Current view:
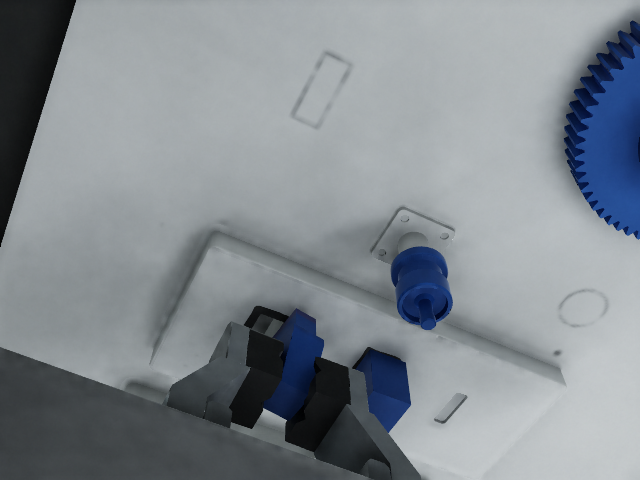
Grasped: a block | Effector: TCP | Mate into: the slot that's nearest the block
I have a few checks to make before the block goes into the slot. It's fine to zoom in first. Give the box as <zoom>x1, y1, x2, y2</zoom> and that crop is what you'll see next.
<zoom>190, 240, 410, 460</zoom>
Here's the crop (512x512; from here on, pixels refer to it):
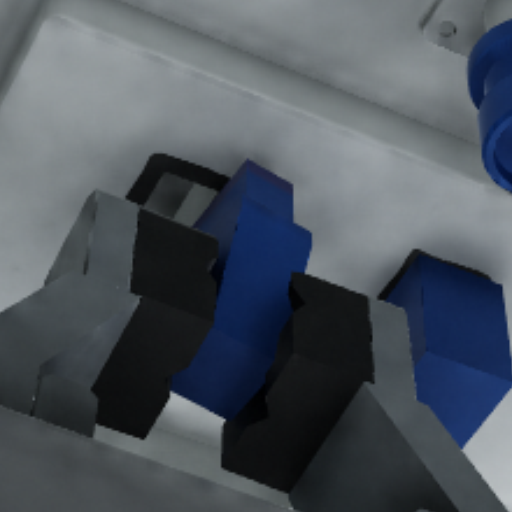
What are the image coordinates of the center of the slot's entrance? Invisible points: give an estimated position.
[159, 234]
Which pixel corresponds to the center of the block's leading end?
[226, 224]
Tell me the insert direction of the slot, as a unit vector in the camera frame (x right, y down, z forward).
[0.01, -0.57, 0.82]
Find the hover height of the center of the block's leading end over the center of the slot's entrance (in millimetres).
4.1
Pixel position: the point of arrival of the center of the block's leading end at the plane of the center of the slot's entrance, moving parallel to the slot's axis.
[228, 201]
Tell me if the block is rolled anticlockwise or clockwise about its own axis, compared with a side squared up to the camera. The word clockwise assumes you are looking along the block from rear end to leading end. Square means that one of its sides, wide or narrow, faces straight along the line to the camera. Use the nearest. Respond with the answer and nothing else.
Clockwise
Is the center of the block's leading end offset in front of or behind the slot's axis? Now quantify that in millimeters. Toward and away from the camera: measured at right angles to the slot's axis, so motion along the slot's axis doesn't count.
6.3 mm in front
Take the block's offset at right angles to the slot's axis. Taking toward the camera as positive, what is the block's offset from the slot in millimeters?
6.3 mm
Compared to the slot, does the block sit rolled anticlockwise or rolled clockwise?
Clockwise
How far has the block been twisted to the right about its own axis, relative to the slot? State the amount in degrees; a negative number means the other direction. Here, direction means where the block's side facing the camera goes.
8
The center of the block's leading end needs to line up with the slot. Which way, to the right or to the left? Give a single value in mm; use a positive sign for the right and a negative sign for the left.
-8.0
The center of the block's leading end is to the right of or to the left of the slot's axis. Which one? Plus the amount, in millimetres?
8.0 mm right
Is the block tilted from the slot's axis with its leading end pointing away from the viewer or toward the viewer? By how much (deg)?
6° away
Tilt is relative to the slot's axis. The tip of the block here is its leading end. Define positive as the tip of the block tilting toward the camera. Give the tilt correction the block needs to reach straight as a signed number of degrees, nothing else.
6
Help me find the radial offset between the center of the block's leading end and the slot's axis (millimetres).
10.1
